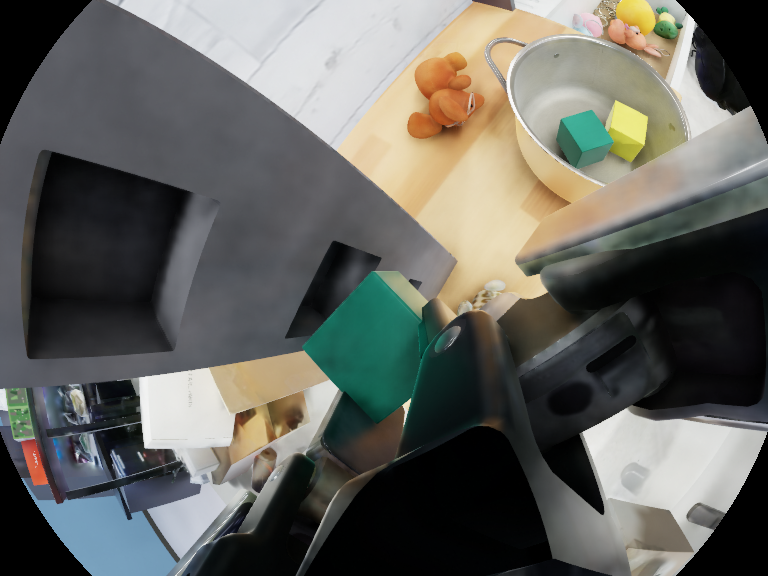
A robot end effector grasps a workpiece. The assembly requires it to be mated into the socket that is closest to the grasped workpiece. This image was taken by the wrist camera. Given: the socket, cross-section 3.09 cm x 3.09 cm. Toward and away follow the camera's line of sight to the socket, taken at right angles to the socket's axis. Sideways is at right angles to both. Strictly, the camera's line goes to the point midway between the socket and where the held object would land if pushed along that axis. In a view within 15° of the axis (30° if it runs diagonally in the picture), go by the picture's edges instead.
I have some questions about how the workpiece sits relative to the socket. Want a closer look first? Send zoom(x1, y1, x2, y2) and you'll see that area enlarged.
zoom(220, 160, 500, 440)
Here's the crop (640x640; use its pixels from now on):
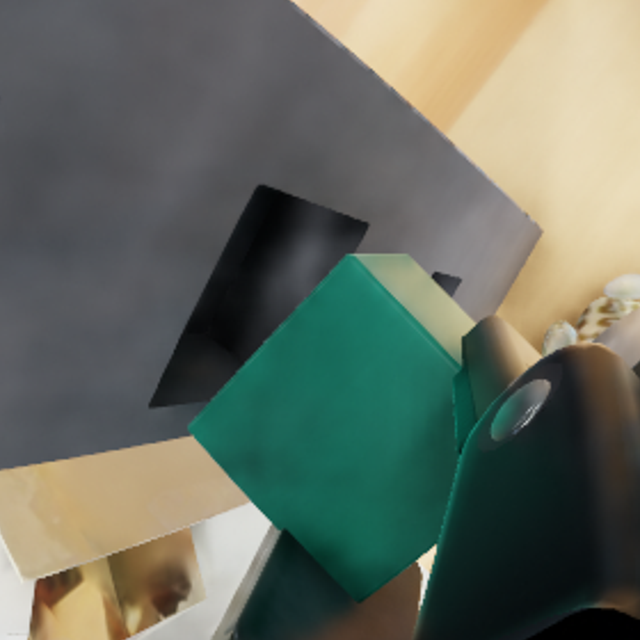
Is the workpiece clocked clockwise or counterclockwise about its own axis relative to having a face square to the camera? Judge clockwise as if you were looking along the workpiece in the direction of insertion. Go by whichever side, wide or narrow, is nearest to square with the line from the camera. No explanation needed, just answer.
Counterclockwise
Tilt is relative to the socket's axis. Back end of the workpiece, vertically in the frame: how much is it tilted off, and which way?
11°, down
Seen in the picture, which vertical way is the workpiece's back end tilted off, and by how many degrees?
Down, 11°
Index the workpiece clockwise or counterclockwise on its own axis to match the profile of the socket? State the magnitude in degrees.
0 deg
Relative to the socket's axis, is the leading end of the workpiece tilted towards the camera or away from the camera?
Towards
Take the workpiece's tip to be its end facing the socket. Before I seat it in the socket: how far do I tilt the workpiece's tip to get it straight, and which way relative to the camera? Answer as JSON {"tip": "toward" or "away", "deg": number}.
{"tip": "away", "deg": 15}
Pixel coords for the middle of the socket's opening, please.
[269, 306]
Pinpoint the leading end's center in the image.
[305, 331]
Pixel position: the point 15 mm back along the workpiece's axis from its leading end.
[384, 415]
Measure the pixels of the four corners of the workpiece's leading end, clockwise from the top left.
[348, 250], [406, 251], [278, 383], [183, 428]
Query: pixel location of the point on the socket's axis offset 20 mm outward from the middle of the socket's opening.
[384, 390]
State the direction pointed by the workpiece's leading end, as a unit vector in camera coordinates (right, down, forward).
[-0.69, -0.71, 0.14]
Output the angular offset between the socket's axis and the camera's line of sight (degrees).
61
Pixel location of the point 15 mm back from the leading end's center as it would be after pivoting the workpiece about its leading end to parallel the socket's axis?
[395, 396]
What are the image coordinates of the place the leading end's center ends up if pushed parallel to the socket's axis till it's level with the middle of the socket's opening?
[269, 304]
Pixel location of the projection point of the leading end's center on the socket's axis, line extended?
[305, 333]
